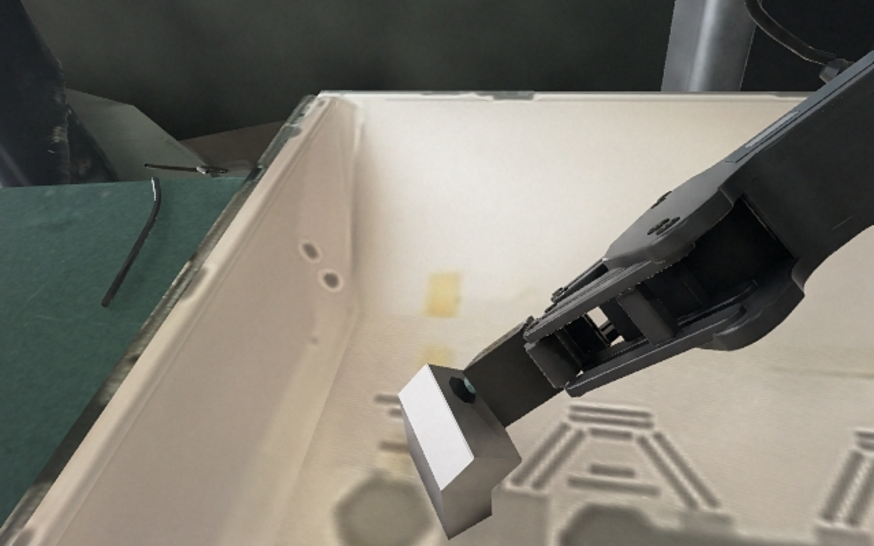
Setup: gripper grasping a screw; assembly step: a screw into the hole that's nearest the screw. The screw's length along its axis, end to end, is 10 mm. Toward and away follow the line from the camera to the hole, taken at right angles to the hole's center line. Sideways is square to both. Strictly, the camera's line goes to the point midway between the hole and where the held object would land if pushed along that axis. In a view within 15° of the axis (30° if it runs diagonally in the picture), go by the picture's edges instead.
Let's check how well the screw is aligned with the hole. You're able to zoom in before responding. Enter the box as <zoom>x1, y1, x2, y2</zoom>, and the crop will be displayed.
<zoom>390, 320, 530, 460</zoom>
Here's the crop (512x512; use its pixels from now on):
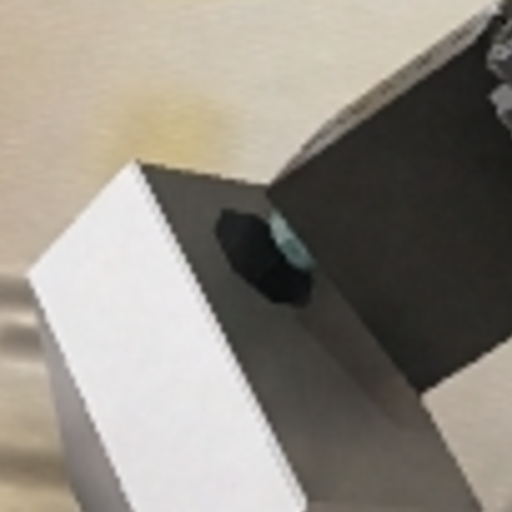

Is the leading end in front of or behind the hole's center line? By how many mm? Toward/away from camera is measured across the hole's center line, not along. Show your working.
Leading end at [284, 243], hole at [264, 257]
Gap along the axis ≈ 2.2 mm
Pushed straight in, it lands at [266, 262]
Its miss has a component of 1.8 px toward the viewer
Scale that way ≈ 6.42 px/mm
Offset = 1.8 / 6.42 = 0.3 mm
Final answer: 0.3 mm in front

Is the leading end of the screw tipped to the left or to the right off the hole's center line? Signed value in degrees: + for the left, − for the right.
15

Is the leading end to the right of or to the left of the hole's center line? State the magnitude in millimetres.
0.3 mm right
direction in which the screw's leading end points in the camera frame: [-0.80, 0.52, 0.30]
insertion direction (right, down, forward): [-0.60, 0.71, 0.38]
